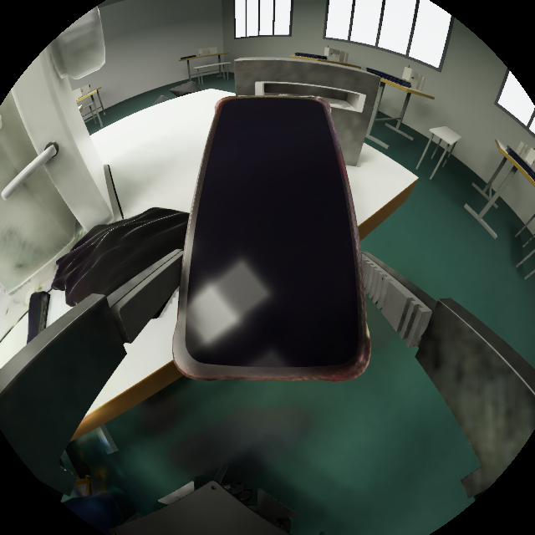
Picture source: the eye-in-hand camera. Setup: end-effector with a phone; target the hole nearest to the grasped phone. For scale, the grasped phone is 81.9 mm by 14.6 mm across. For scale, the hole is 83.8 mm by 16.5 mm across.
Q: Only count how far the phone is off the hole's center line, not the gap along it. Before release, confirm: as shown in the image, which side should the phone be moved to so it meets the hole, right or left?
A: Right
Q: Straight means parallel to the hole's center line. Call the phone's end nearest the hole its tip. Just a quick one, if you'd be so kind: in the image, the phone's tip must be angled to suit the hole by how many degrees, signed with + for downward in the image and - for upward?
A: +16.2°
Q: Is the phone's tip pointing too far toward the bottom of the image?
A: No
